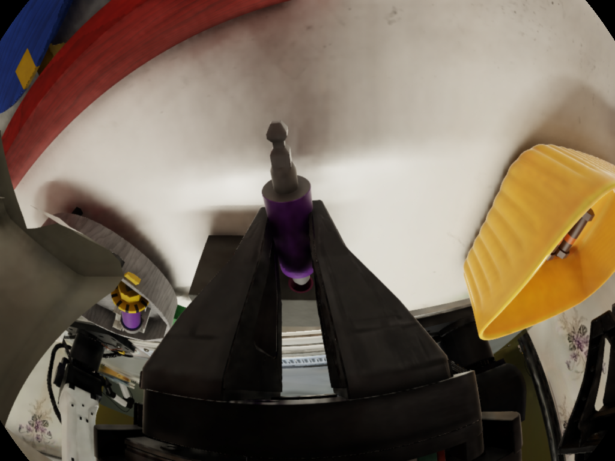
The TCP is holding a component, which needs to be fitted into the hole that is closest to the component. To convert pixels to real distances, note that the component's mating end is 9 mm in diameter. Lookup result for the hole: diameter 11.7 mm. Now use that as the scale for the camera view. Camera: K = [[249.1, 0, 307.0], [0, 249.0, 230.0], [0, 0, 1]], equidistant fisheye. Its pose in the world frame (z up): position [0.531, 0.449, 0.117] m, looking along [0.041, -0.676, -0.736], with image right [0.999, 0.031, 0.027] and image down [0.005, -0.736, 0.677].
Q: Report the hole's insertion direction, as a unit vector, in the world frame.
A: [0.00, -1.00, 0.00]
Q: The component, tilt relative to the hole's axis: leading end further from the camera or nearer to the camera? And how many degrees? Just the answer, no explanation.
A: 1.2 deg further
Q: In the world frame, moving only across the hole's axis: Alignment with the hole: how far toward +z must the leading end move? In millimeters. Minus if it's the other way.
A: -3
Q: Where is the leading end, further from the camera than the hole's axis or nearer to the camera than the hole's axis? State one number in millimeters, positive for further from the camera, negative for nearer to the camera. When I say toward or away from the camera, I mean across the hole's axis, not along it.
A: -3
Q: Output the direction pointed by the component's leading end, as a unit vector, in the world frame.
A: [0.11, -0.99, -0.02]
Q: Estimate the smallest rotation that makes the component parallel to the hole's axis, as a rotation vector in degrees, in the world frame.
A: [-1, 0, -7]
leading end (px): [301, 280]
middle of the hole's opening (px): [300, 282]
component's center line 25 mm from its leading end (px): [296, 248]
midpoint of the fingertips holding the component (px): [292, 214]
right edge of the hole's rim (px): [311, 282]
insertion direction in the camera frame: [-0.03, 0.74, 0.68]
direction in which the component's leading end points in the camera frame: [0.08, 0.72, 0.69]
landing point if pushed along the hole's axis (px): [301, 286]
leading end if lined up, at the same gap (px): [300, 276]
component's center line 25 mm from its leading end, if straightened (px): [302, 247]
